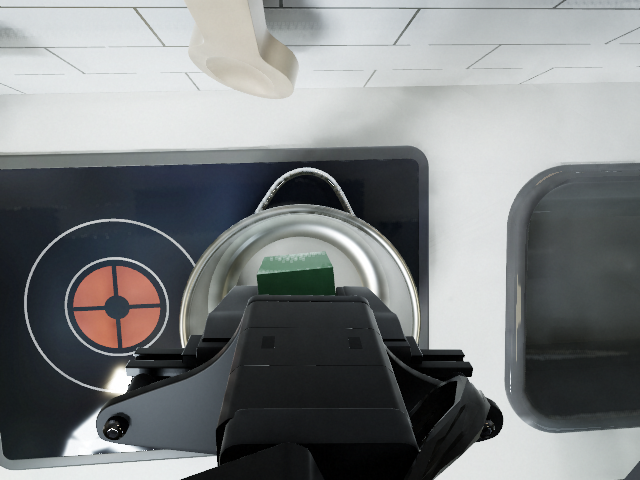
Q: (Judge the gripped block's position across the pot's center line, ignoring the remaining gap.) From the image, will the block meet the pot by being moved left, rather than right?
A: No
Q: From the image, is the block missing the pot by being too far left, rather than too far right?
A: Yes
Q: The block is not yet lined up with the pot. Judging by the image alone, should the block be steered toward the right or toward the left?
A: Toward the right
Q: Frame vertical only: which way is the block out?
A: Toward the top
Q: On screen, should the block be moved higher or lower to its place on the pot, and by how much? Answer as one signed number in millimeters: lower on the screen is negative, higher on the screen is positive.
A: -22.5 mm
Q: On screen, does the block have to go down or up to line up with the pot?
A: Down
